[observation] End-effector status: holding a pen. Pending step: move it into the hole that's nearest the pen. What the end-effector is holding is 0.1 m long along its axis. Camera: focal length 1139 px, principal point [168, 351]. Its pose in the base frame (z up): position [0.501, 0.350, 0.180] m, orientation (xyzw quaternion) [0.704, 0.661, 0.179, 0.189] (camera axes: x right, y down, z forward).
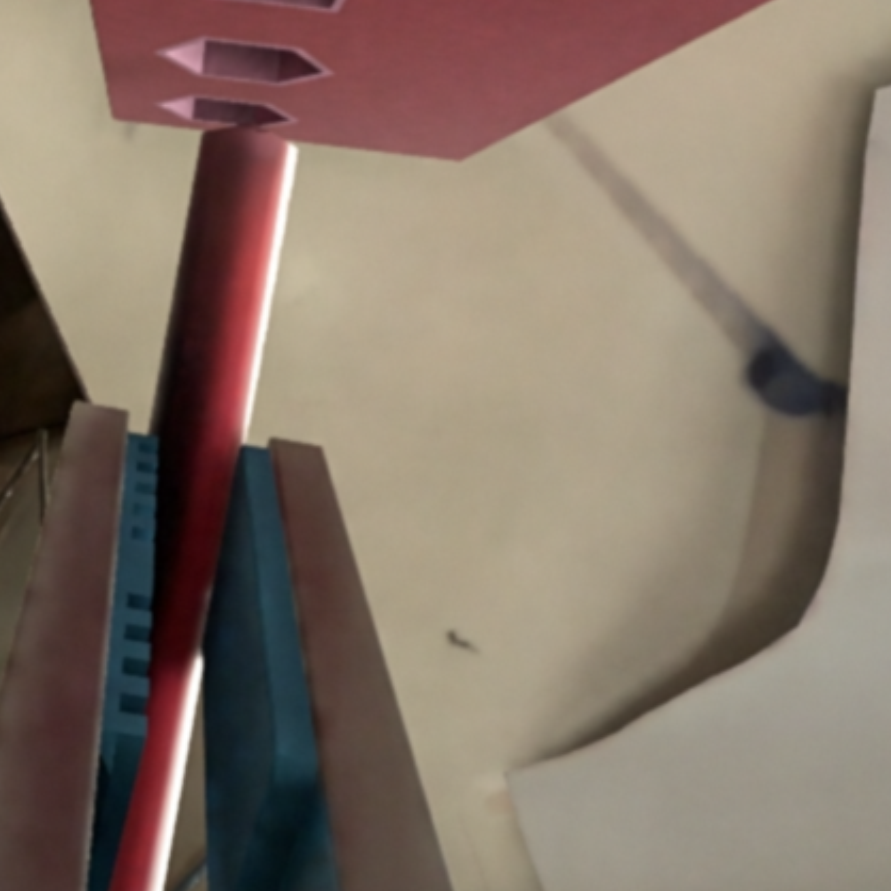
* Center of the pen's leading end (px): [252, 122]
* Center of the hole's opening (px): [244, 62]
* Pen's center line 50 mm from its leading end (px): [170, 583]
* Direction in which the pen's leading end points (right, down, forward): [0.18, -0.98, 0.02]
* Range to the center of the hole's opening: 12.0 cm
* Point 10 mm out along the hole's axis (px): [232, 160]
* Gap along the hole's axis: 0.48 cm
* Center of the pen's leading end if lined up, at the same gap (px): [238, 109]
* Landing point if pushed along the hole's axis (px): [258, 77]

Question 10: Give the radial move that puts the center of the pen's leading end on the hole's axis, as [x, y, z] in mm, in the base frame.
[-3.1, -1.7, 5.0]

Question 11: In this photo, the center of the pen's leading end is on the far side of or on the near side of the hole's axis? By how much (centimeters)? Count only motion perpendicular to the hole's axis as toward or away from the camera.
Far side, 0.60 cm

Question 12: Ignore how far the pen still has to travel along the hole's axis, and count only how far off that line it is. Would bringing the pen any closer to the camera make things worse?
No

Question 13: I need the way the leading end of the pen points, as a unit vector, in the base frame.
[-0.83, 0.23, -0.51]

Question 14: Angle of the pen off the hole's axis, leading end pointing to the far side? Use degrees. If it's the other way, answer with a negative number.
3

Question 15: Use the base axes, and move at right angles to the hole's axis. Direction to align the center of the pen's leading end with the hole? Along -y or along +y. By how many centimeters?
-y, 0.17 cm

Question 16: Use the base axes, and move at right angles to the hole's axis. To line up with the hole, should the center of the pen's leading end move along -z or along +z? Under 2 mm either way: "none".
+z

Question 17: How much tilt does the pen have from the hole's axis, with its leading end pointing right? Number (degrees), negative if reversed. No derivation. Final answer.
3

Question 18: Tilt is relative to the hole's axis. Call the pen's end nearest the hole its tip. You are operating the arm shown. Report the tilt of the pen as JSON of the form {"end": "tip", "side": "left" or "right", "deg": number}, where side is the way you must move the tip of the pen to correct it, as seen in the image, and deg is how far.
{"end": "tip", "side": "left", "deg": 3}
